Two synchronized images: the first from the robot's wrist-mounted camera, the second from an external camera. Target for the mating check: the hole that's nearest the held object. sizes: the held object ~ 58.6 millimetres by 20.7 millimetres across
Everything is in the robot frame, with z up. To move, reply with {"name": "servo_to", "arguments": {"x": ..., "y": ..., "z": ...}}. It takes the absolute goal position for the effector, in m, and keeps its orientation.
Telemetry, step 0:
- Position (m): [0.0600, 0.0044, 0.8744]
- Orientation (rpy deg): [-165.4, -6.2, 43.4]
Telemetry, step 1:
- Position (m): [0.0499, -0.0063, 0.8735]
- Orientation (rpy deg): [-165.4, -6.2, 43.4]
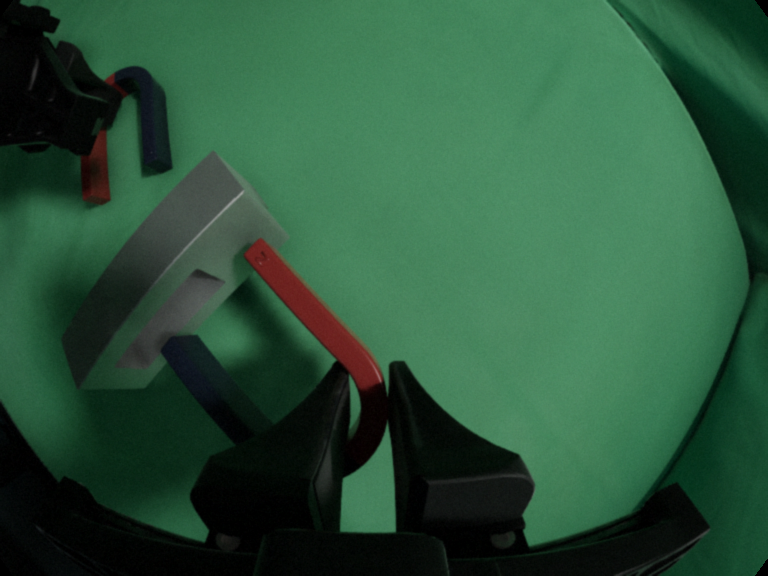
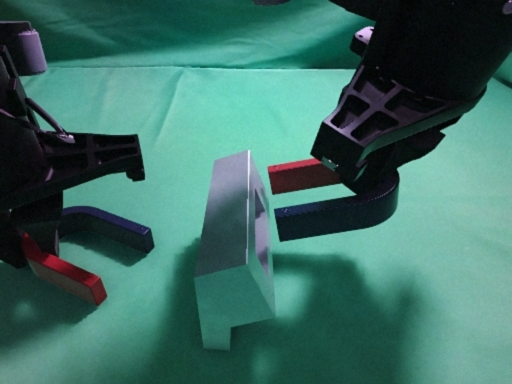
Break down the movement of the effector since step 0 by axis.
[-0.0101, -0.0107, -0.0009]

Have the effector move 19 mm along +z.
{"name": "servo_to", "arguments": {"x": 0.0499, "y": -0.0063, "z": 0.8925}}
